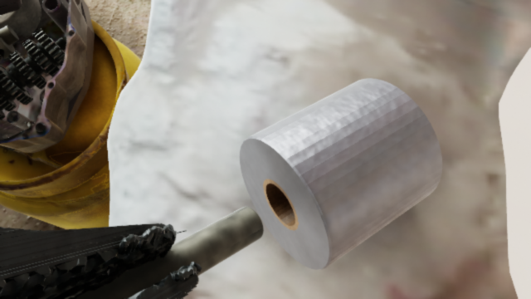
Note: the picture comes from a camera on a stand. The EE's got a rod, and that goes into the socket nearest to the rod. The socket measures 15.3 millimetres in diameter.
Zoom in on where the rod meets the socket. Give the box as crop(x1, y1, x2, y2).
crop(150, 99, 350, 299)
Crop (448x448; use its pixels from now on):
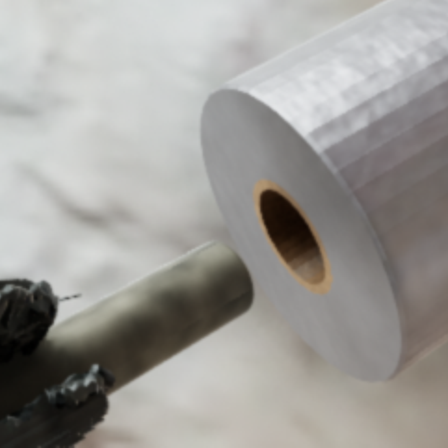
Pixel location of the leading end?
(229, 275)
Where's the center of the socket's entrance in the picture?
(291, 237)
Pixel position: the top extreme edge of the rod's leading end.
(210, 240)
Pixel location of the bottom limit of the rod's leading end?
(249, 310)
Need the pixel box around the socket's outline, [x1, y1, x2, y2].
[259, 189, 324, 285]
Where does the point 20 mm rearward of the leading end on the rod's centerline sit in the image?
(110, 343)
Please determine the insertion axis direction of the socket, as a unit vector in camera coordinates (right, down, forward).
[0.81, -0.43, 0.39]
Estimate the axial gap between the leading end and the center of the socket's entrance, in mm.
11
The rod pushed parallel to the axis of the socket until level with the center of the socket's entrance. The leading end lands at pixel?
(292, 237)
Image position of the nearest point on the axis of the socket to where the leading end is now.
(228, 275)
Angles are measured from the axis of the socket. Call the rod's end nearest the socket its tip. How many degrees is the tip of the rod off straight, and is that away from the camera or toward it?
14°, away from the camera
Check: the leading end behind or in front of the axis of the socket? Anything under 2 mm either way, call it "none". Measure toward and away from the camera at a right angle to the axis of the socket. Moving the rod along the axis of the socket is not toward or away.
none
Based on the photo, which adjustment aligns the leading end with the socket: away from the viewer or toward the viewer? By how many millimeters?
0 mm
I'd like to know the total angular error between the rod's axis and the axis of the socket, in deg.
14
